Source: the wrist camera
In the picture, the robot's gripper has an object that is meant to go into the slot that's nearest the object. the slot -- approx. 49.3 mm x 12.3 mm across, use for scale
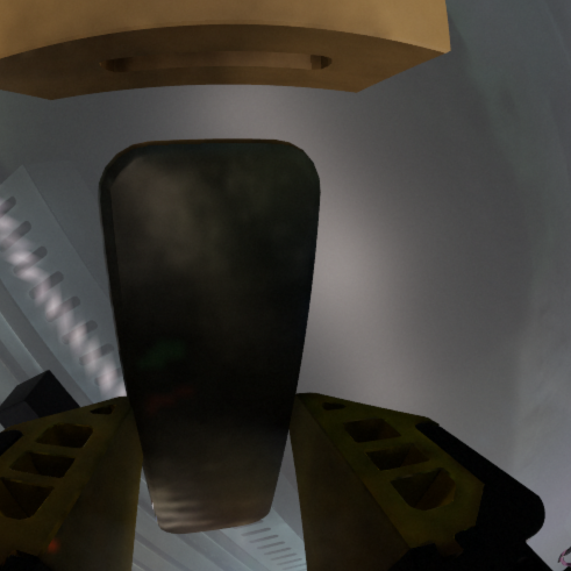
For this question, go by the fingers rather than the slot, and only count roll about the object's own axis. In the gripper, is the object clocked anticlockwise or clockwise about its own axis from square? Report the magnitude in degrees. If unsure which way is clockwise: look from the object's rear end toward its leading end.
9° clockwise
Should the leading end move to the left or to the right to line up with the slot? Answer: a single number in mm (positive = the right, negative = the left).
0
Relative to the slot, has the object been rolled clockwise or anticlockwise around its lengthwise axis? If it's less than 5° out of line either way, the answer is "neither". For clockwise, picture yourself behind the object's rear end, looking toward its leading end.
Clockwise
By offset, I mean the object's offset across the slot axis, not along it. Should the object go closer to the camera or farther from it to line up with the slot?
Farther
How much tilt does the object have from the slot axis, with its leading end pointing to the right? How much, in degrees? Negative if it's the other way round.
0
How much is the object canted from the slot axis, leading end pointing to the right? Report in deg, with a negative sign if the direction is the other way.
0
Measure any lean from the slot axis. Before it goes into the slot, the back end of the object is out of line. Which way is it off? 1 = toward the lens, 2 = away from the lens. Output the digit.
2
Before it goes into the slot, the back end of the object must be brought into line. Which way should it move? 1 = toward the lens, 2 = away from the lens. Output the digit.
1
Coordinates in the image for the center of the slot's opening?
(214, 59)
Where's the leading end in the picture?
(213, 138)
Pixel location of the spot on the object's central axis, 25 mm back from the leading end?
(214, 263)
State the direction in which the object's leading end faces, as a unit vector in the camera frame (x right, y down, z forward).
[-0.02, -0.91, -0.41]
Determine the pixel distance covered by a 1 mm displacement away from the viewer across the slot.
1.2
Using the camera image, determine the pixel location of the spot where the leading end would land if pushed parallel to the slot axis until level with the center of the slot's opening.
(212, 47)
